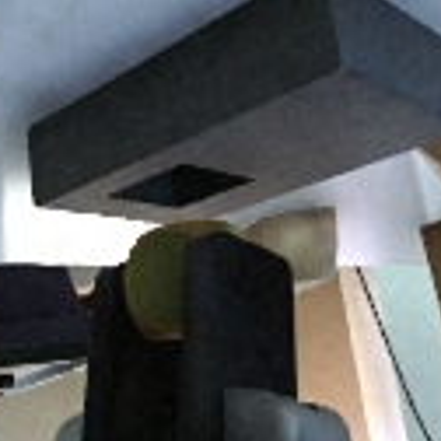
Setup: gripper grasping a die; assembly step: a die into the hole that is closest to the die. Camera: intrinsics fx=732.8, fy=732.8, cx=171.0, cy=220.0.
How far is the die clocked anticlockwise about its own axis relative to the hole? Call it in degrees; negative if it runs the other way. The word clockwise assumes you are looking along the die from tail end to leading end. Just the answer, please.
-15
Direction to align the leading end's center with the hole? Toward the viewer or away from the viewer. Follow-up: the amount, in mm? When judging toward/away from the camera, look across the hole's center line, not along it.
Hard to tell from this view: somewhere between 5 mm toward and 5 mm away. I'd look again from closer, or from another side.
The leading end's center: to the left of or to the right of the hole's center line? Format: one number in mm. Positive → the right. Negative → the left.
0
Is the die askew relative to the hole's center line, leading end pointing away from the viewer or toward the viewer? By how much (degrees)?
1 deg away
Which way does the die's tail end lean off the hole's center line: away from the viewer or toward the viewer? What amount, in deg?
1 deg toward
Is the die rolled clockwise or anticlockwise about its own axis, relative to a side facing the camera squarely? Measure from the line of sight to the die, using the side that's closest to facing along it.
Anticlockwise
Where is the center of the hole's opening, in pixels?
(180, 188)
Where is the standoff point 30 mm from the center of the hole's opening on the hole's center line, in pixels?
(200, 343)
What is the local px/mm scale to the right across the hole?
5.2
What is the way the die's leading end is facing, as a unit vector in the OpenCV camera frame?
[-0.12, -0.96, 0.26]
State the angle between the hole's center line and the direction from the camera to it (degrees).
73
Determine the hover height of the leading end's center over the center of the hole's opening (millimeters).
9
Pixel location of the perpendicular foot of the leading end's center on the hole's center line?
(186, 233)
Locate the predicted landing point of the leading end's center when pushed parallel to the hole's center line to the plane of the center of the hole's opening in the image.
(181, 187)
